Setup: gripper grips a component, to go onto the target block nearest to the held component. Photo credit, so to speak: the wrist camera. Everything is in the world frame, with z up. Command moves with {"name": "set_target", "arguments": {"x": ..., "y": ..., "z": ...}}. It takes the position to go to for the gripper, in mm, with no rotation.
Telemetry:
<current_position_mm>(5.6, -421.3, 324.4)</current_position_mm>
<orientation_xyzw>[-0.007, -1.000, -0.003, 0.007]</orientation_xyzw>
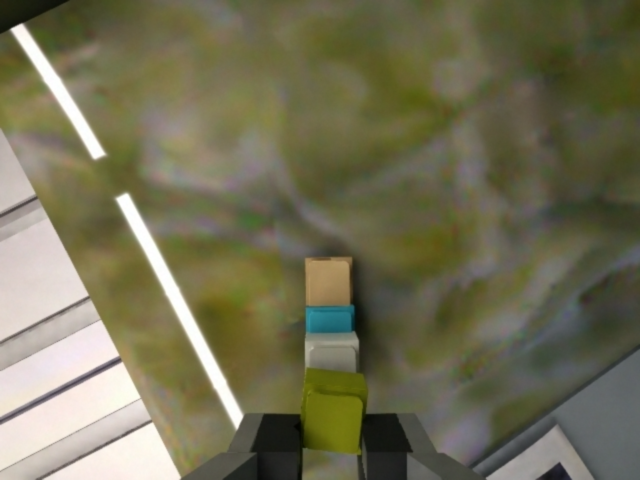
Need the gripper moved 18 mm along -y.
{"name": "set_target", "arguments": {"x": 5.6, "y": -439.3, "z": 324.4}}
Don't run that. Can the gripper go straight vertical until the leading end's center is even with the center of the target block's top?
{"name": "set_target", "arguments": {"x": 5.6, "y": -421.3, "z": 321.3}}
